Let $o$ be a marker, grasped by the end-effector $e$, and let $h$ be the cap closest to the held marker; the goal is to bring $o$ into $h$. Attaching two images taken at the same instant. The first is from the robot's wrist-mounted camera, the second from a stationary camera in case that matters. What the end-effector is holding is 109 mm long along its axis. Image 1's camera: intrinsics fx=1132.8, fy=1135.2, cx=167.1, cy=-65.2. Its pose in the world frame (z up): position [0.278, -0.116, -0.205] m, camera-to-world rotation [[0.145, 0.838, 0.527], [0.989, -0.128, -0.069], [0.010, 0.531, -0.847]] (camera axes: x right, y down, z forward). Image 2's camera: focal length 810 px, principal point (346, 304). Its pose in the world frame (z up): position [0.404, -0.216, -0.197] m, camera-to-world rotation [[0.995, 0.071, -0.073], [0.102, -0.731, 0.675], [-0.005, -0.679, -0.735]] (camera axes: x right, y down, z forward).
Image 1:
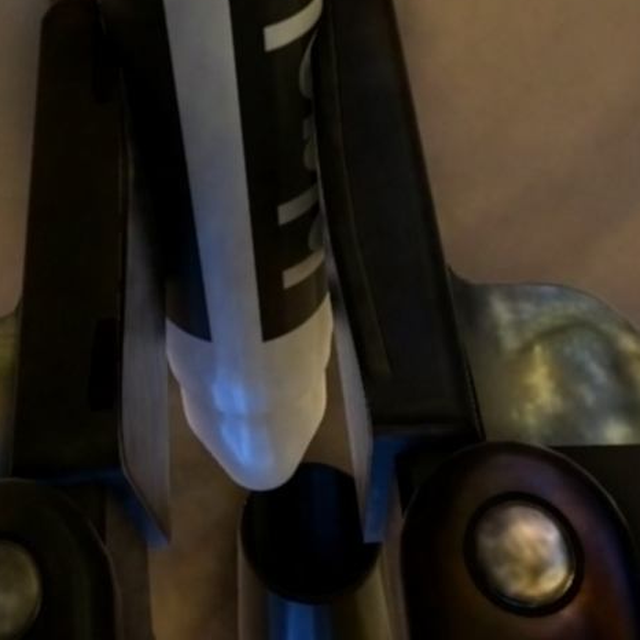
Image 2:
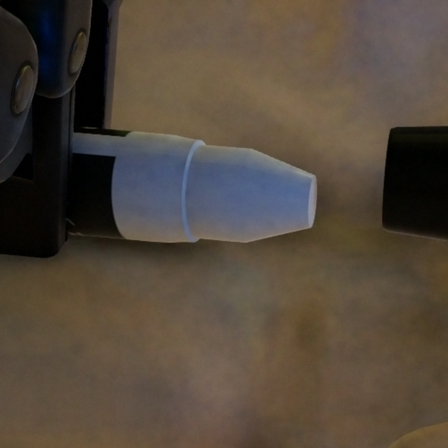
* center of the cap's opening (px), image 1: (310, 526)
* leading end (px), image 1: (260, 454)
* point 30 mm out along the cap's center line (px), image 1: (295, 345)
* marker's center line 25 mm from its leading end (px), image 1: (243, 294)
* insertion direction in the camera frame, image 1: [0.11, 0.85, 0.52]
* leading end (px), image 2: (312, 201)
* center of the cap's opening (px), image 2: (387, 179)
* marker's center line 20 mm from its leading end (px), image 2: (185, 190)
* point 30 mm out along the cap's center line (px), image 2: (198, 165)
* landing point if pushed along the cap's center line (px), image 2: (384, 207)
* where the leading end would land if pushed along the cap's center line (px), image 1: (267, 514)
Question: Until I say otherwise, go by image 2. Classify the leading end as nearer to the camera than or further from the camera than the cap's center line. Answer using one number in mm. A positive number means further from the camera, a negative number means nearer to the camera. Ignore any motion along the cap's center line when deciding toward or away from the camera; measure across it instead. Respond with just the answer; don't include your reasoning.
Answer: -2.4
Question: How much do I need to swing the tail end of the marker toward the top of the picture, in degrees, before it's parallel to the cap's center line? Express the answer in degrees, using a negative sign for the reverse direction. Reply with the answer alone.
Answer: -1
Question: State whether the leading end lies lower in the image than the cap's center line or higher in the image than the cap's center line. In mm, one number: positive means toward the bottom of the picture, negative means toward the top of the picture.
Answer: 4.2
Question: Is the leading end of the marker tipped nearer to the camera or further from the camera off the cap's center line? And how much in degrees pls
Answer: 0°
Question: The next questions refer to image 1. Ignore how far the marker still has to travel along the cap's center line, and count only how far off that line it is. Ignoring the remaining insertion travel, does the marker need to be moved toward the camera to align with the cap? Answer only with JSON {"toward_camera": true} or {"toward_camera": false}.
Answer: {"toward_camera": true}
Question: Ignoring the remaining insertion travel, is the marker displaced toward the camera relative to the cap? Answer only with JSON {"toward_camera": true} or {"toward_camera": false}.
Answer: {"toward_camera": false}
